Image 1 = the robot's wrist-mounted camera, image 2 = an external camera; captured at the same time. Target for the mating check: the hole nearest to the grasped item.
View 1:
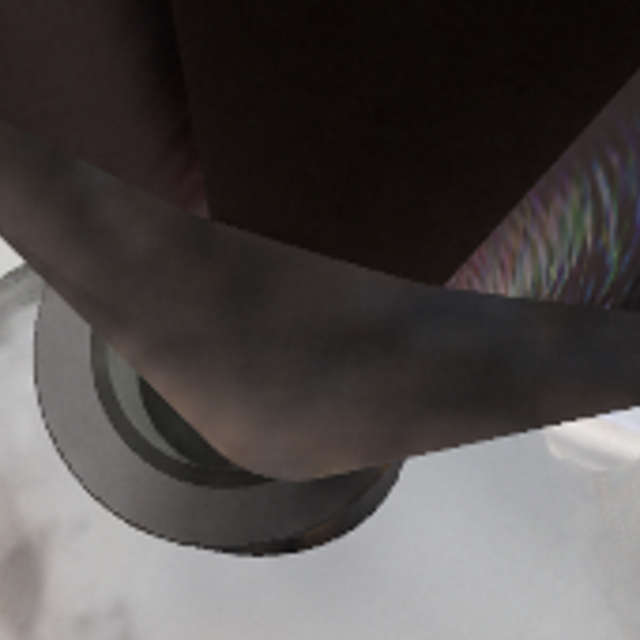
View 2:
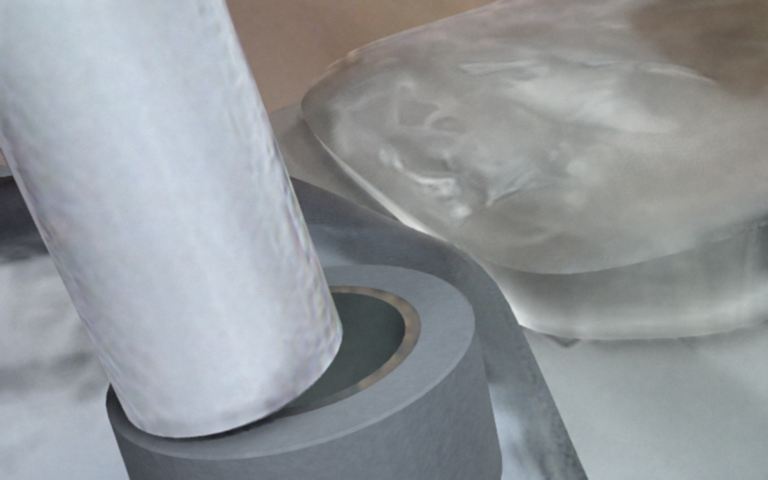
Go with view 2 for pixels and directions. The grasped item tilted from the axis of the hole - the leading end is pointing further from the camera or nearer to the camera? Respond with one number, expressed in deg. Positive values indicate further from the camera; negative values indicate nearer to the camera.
3
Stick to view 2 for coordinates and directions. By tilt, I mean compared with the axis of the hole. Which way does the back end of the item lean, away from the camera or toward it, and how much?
Toward the camera, 3 degrees.
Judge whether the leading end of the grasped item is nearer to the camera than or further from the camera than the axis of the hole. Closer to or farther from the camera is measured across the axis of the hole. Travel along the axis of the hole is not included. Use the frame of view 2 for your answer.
Nearer
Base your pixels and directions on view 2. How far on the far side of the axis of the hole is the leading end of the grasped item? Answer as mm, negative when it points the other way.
-7.6
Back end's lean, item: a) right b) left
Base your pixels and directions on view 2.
b
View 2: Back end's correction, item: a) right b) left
a
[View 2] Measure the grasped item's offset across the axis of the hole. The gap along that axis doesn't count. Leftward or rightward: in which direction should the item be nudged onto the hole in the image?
Rightward
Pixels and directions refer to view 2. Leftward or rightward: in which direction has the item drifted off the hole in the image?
Leftward
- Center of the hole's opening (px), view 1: (231, 338)
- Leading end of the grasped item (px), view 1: (297, 353)
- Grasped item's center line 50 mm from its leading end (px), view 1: (306, 325)
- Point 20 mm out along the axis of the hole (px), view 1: (219, 324)
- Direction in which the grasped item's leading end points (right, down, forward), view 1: [-0.09, 0.29, 0.95]
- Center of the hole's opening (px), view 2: (289, 347)
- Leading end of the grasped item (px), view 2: (234, 366)
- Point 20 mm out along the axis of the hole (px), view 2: (269, 272)
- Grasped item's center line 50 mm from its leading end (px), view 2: (154, 174)
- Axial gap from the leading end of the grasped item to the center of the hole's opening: 3.1 mm
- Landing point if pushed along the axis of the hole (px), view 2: (237, 377)
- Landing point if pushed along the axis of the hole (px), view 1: (299, 355)
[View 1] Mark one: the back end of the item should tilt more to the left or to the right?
left
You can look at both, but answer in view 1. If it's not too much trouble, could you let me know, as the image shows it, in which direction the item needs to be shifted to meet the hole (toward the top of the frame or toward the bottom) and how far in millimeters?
Toward the top of the frame, 3.8 mm
